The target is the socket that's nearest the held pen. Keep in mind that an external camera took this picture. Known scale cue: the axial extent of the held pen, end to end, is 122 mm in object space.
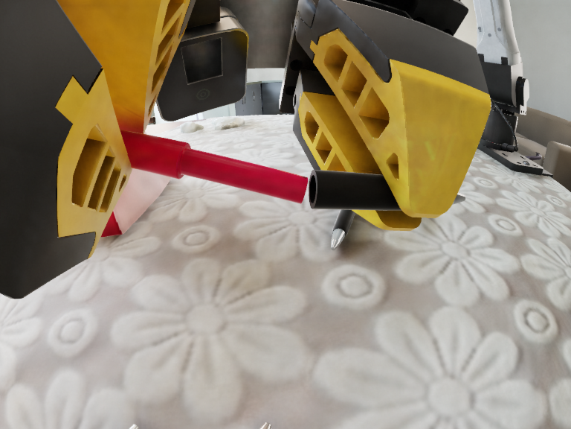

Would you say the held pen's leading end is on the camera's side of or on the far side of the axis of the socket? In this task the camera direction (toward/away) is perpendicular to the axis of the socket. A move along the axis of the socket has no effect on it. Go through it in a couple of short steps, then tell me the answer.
Leading end at [304, 190], socket at [312, 189]
Gap along the axis ≈ 1.9 mm
Pushed straight in, it lands at [310, 190]
Its miss has a component of 1.7 px away from the camera
Scale that way ≈ 0.81 px/mm
Offset = 1.7 / 0.81 = 2.1 mm
Final answer: far side
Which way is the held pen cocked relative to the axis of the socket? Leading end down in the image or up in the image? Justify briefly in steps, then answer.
Leading end at [304, 190]
50 mm back along its center line: [140, 151]
If it were straight, that would be at [129, 188]
The difference has a component of 37.3 px up in the image
At about 3.43 px/mm, that's 37.3 / 3.43 = 10.9 mm
Its tail end leans asin(10.9 / 50) = 13° that way, so its leading end points down in the image
Final answer: down
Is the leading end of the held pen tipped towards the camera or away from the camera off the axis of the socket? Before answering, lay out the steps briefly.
If it were straight, the held pen would be seen about 79° from end-on
It's seen about 83° from end-on
Its tail end leans 83 - 79 = 4° away from the camera, so its leading end points towards the camera
Final answer: towards
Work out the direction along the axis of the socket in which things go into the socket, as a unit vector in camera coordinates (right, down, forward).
[0.99, 0.02, 0.13]
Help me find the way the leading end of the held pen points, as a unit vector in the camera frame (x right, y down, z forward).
[0.97, 0.24, 0.07]
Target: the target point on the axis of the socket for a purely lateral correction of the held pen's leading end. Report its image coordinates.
[305, 189]
